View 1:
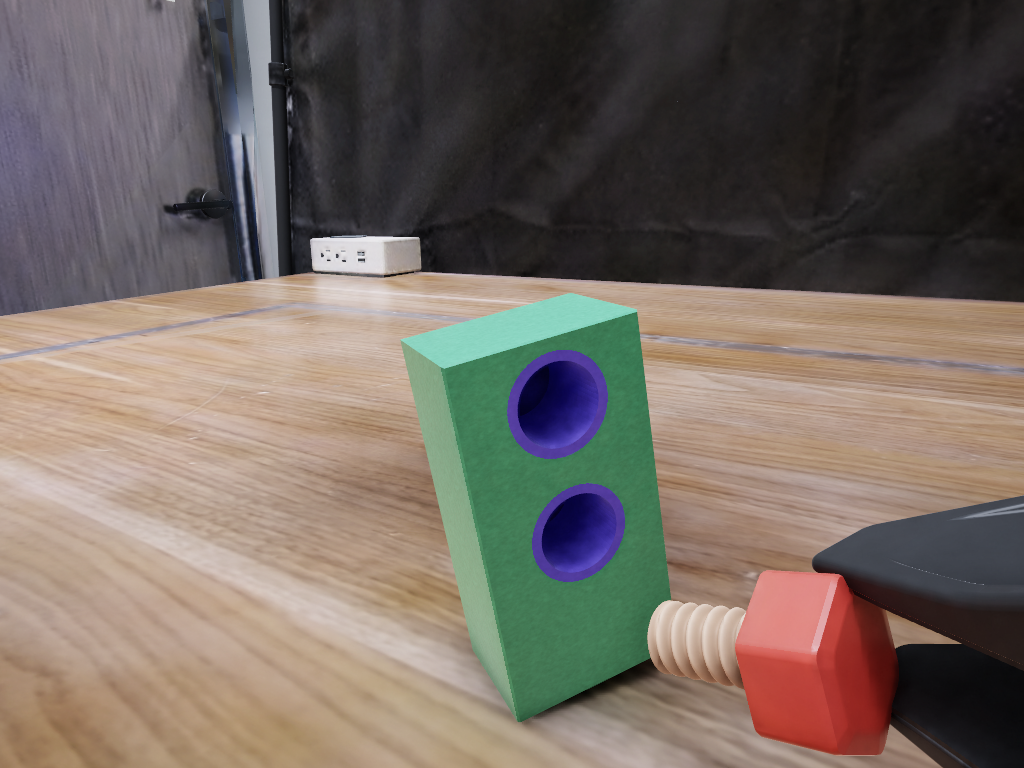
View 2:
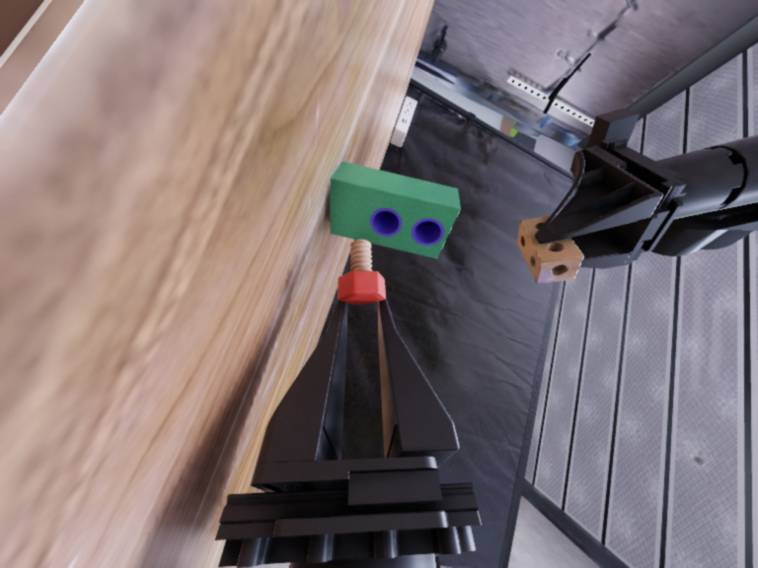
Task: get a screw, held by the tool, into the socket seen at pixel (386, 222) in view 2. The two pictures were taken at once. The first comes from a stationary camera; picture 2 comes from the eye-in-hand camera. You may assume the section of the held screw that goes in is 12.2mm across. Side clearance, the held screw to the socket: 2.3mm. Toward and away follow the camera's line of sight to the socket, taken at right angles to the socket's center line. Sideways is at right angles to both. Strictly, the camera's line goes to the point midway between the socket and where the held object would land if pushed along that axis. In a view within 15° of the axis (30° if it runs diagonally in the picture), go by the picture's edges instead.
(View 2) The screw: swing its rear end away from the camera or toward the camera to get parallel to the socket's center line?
Toward
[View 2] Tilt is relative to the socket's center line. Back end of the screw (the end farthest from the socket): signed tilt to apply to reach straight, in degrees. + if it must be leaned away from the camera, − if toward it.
-22°
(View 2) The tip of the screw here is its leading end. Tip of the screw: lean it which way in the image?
Right
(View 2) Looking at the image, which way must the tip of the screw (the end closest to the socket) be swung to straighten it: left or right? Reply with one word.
right
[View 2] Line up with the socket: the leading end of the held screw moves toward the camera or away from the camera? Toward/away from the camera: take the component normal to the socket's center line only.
Toward
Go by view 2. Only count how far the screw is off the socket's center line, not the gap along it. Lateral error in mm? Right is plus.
-11 mm
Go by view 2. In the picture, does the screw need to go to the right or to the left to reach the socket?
It needs to go to the right.
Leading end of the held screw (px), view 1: (665, 636)
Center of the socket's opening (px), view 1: (579, 533)
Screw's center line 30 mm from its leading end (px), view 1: (835, 661)
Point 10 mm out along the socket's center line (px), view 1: (606, 556)
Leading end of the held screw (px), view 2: (360, 243)
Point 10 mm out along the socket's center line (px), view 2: (383, 231)
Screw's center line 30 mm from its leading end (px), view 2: (362, 292)
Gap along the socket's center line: 22 mm
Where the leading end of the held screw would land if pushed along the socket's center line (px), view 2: (368, 222)
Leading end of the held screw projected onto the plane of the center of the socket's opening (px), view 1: (600, 576)
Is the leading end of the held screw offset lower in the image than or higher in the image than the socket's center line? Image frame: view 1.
Lower
